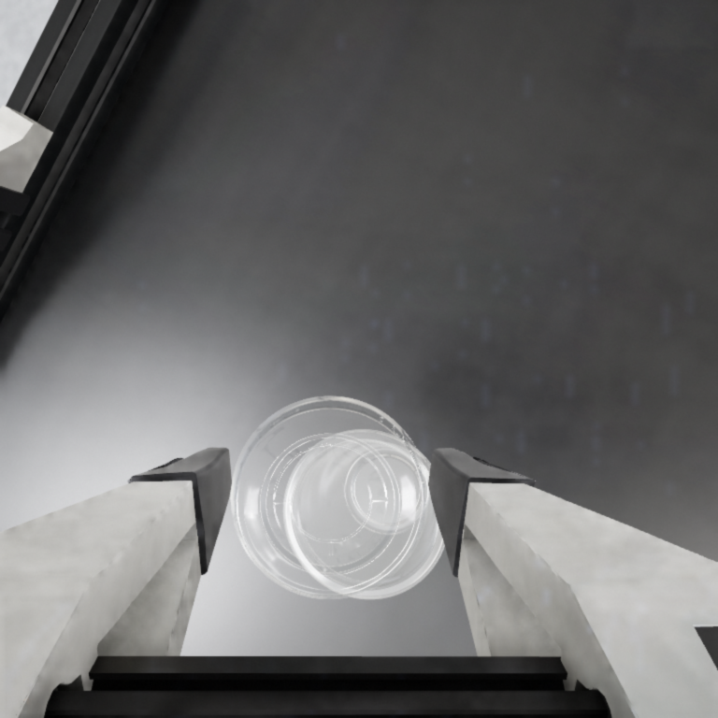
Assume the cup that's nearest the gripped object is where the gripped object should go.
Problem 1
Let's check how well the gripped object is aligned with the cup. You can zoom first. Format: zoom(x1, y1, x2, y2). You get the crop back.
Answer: zoom(170, 340, 540, 710)
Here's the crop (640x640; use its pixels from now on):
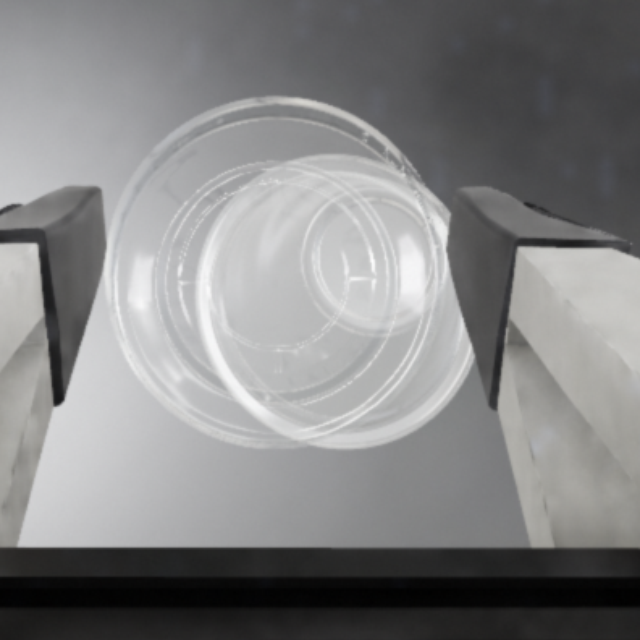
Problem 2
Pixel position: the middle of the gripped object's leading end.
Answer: [276, 271]
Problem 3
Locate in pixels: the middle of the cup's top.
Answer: [333, 303]
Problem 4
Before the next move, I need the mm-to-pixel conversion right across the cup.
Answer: 6.6
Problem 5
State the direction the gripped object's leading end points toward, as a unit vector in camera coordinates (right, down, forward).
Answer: [-0.04, 0.02, 1.00]
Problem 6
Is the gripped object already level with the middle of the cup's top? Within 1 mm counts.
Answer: No
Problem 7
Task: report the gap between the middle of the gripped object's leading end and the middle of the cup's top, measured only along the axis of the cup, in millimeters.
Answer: 14.4 mm
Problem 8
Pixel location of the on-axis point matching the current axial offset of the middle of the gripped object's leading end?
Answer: [312, 326]
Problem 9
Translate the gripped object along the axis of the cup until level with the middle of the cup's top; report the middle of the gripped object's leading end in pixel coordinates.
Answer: [300, 252]
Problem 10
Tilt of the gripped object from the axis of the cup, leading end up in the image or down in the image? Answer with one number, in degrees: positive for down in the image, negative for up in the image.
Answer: 1.3
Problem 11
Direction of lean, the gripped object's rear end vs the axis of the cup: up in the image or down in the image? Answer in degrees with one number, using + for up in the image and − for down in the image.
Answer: 1.3
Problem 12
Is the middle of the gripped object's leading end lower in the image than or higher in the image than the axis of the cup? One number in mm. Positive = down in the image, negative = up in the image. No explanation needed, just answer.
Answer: -7.3
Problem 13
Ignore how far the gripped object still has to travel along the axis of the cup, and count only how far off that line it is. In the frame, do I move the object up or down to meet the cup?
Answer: down
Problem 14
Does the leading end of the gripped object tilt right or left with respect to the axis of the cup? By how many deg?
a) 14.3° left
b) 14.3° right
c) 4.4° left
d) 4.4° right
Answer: a
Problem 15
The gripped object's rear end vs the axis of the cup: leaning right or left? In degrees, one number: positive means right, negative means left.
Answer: 14.3
